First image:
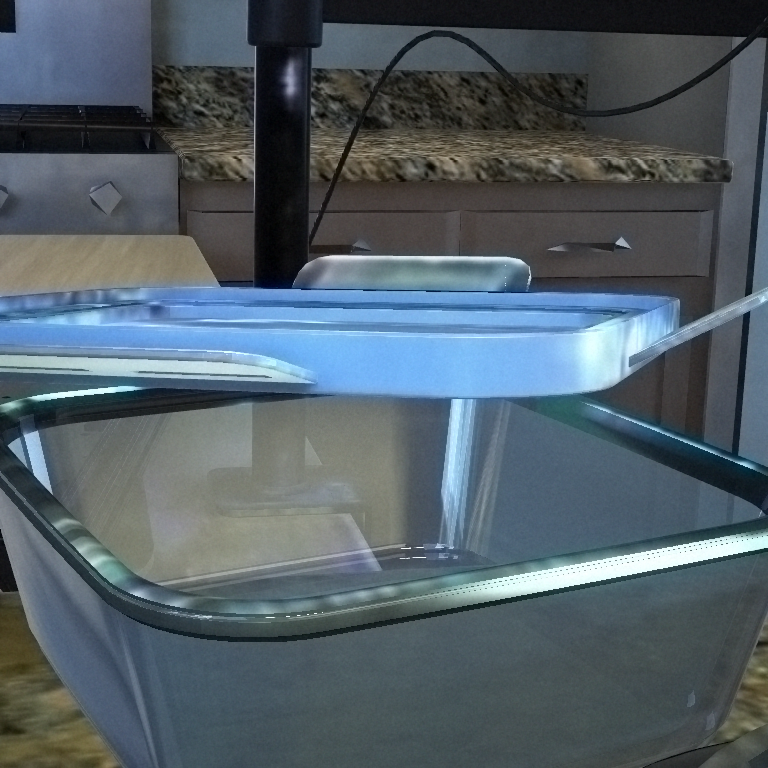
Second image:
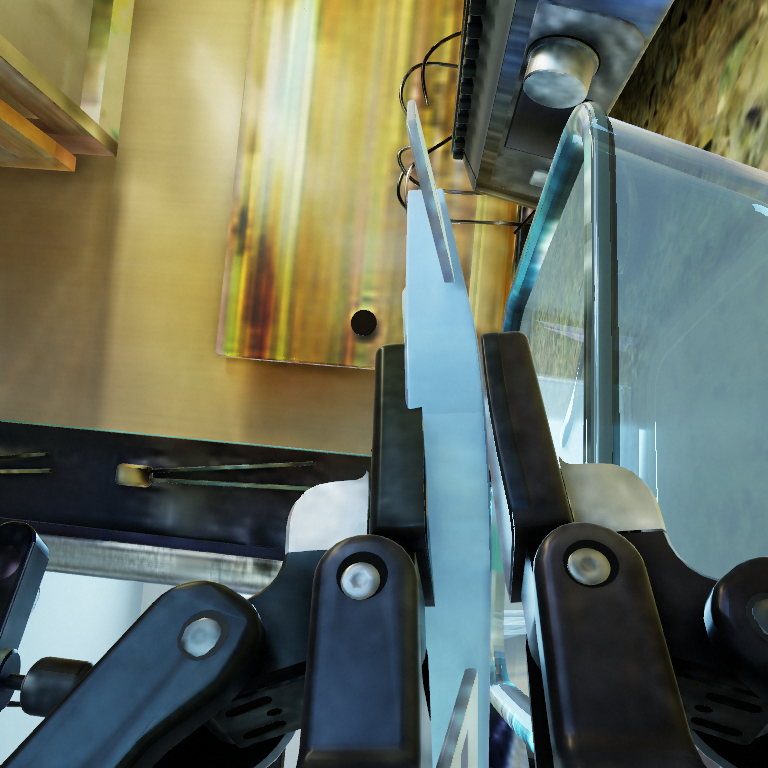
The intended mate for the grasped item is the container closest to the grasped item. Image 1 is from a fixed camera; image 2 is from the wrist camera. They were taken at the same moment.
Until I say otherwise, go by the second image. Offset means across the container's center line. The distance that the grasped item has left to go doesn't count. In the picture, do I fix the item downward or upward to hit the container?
Fix it upward in the picture.

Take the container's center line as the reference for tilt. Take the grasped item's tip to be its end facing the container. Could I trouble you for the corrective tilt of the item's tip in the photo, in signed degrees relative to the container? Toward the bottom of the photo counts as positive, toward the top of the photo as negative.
+7.4°

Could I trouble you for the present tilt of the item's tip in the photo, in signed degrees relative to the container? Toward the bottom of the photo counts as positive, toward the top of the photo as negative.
-7.4°

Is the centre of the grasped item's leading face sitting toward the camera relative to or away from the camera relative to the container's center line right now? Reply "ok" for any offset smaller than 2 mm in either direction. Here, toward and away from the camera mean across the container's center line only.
toward

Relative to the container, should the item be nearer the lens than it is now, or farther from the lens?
Farther
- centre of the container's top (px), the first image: (365,448)
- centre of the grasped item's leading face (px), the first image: (294,351)
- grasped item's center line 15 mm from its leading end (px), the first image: (293,289)
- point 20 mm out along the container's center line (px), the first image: (367,365)
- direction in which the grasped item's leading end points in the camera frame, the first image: [0.00, 0.99, 0.11]
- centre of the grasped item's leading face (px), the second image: (458,508)
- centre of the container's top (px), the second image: (520,446)
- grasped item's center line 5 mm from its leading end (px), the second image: (441,509)
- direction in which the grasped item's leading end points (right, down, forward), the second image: [1.00, -0.04, -0.06]
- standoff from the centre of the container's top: 19 mm
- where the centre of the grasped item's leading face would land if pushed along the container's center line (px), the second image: (522,515)
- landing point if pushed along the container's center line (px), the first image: (293,427)

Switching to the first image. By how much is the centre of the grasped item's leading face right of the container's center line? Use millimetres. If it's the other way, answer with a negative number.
-17
